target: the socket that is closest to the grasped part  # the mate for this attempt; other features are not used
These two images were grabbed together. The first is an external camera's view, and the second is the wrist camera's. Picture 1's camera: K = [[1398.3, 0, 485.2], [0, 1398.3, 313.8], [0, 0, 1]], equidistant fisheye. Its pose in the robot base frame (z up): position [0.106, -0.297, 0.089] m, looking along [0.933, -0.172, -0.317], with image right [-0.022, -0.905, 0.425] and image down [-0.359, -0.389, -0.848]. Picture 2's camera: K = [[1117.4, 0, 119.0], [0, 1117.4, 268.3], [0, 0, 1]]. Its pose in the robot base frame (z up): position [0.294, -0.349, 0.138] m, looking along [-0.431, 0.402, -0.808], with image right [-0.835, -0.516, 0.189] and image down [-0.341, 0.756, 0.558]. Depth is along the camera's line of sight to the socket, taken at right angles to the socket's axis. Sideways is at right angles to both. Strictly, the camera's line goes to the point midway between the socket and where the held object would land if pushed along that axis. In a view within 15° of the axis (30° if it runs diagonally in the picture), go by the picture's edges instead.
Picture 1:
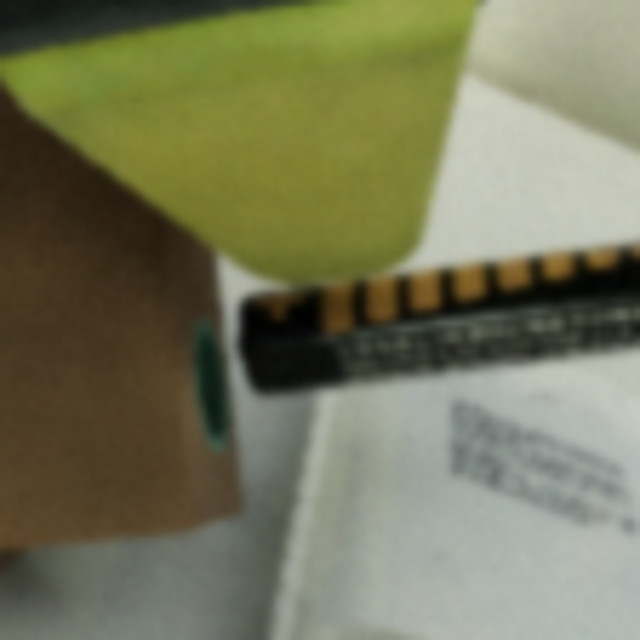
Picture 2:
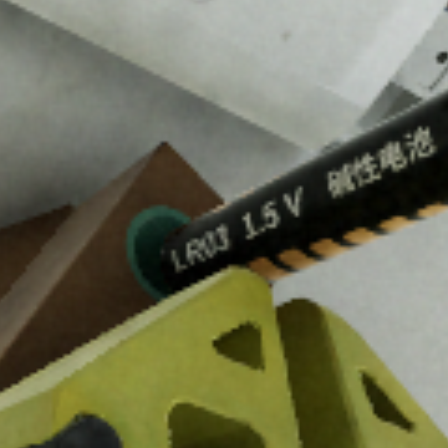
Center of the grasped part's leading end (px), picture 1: (239, 348)
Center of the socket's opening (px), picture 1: (211, 385)
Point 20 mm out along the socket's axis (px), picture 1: (411, 361)
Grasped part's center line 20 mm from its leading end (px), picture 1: (442, 321)
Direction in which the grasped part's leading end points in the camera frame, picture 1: [-0.99, 0.13, 0.09]
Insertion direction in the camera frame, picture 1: [-0.99, 0.12, 0.02]
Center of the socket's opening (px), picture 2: (172, 257)
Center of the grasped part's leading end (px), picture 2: (186, 272)
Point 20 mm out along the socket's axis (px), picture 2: (278, 191)
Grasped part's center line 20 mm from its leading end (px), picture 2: (306, 216)
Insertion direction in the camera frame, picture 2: [-0.54, 0.34, 0.77]
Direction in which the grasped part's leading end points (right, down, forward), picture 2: [-0.58, 0.29, 0.76]
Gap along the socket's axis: 3.6 mm
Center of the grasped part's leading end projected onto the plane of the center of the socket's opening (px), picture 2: (168, 282)
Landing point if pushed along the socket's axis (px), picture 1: (204, 352)
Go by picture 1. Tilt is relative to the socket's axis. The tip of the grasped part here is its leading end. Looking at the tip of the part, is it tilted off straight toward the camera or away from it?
Away
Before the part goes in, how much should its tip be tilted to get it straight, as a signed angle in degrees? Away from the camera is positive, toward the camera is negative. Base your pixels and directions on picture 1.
-4°
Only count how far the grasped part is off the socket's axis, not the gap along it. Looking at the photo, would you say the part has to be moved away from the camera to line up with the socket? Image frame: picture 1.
Yes
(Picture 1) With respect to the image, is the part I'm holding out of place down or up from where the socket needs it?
up
